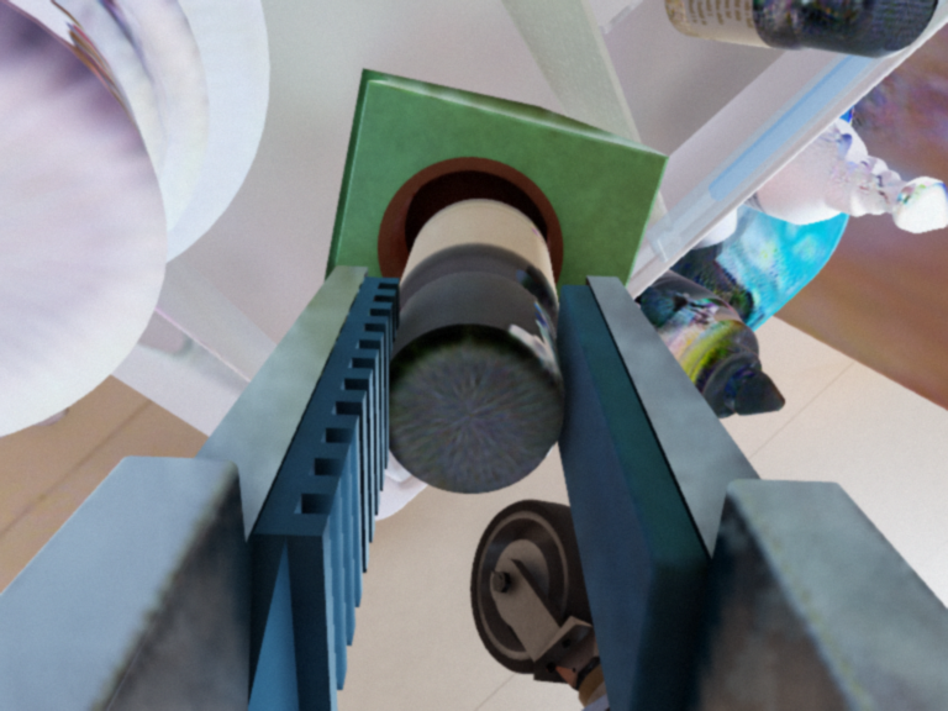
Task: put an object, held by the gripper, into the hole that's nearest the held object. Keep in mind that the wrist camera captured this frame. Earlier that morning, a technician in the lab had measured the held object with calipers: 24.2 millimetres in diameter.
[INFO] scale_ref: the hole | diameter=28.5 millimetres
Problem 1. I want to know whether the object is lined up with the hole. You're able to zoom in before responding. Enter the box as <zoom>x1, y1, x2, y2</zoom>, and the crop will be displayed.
<zoom>290, 100, 640, 450</zoom>
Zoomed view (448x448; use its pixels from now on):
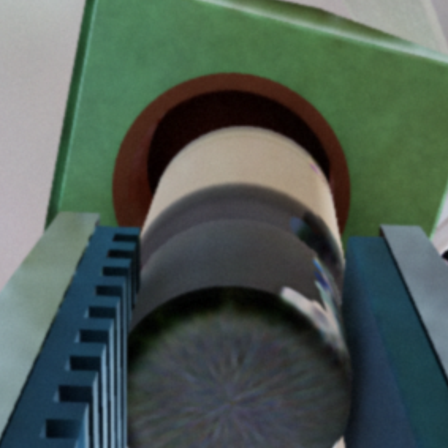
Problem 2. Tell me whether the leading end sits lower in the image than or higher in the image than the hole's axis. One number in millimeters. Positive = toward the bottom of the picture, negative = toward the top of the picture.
+1.9
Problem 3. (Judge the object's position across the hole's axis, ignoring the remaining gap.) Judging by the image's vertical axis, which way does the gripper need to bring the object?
Up
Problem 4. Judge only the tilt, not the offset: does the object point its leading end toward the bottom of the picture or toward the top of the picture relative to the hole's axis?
Up
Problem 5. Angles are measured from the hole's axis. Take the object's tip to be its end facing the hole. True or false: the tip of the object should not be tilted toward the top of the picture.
True
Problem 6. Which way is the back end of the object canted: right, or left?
It's canted right.
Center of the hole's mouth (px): (230, 195)
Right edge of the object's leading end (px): (332, 213)
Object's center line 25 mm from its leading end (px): (239, 272)
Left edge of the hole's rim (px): (128, 193)
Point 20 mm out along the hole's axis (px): (219, 230)
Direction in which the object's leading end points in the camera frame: [0.03, -0.38, 0.93]
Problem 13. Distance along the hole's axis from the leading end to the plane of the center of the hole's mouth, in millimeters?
Can't tell exactly when looking along the axis: about 0 to 5 mm. A look from the side would help.
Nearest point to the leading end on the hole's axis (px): (229, 199)
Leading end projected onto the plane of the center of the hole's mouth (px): (244, 208)
